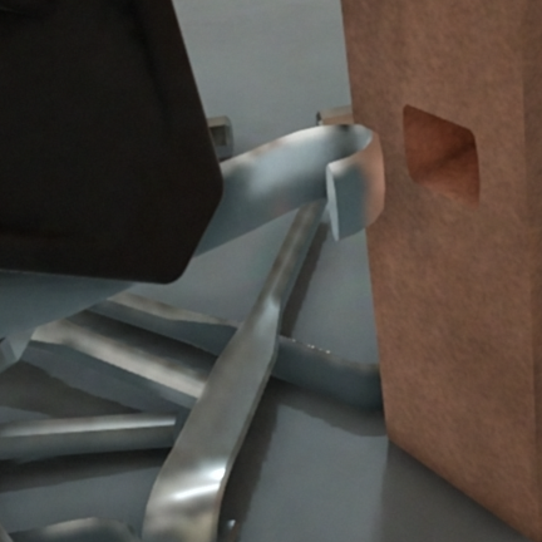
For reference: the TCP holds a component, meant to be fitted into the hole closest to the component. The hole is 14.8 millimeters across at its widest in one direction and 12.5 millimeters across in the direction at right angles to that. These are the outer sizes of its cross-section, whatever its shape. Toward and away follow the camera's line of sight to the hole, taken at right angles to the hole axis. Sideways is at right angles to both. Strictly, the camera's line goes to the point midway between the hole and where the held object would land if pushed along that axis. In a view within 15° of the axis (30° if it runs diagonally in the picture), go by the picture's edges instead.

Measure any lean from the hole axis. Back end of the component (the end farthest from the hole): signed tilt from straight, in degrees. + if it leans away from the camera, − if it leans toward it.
2°
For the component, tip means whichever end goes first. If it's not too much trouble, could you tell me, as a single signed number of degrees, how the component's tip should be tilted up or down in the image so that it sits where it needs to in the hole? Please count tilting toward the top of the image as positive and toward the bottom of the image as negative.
+4°
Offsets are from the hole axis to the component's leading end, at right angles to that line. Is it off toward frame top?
Yes
